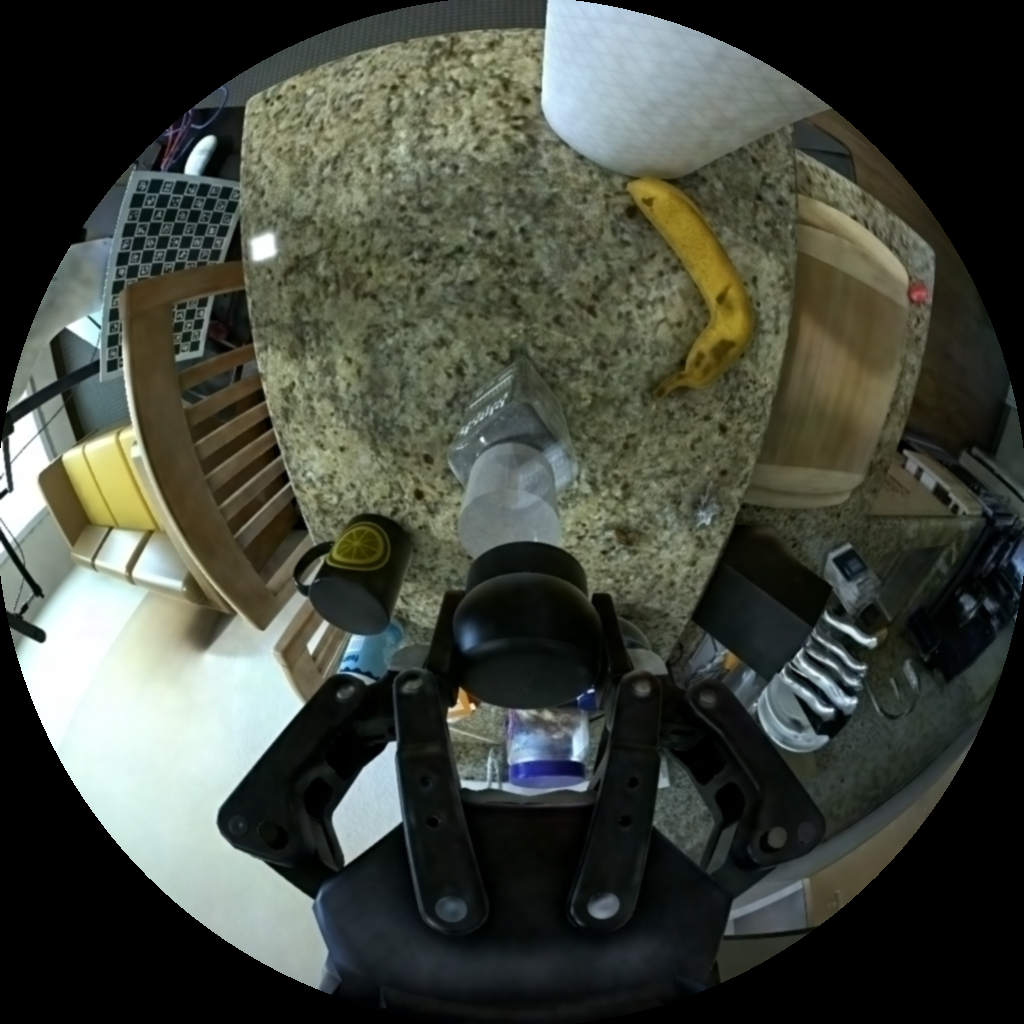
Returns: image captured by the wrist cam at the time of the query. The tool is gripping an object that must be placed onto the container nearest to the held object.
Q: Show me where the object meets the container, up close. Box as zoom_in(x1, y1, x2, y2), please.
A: zoom_in(380, 380, 700, 700)
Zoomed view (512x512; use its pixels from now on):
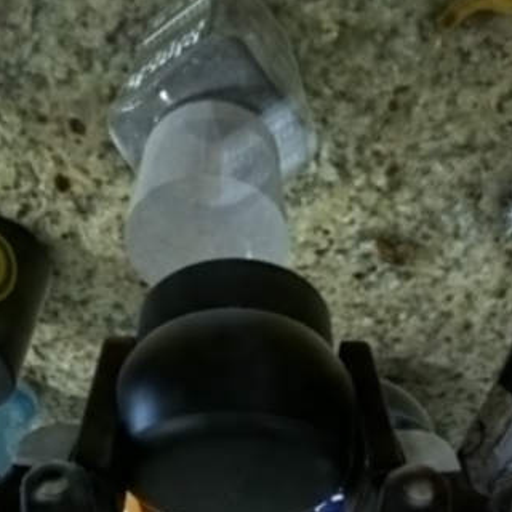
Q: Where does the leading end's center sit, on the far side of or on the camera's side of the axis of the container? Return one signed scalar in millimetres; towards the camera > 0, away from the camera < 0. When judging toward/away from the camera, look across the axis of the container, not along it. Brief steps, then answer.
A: Leading end at (234, 331), container at (206, 245)
Gap along the axis ≈ 15.5 mm
Pushed straight on, it lands at (234, 288)
Its miss has a component of 41.8 px away from the camera
Scale that way ≈ 2.93 px/mm
Offset = 41.8 / 2.93 = 14.3 mm
Final answer: -14.3
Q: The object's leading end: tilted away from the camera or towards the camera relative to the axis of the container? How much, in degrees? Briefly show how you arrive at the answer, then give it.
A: If it were straight, the object would be seen about 47° from end-on
It's seen about 47° from end-on
Its rear end leans 47 - 47 = 0°
Final answer: 0 degrees
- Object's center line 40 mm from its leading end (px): (232, 475)
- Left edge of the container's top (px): (122, 243)
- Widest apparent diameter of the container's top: 167 px
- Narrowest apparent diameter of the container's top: 130 px
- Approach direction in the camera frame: [0.03, -0.58, 0.81]
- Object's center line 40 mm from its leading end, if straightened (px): (232, 476)
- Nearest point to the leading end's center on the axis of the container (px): (203, 288)
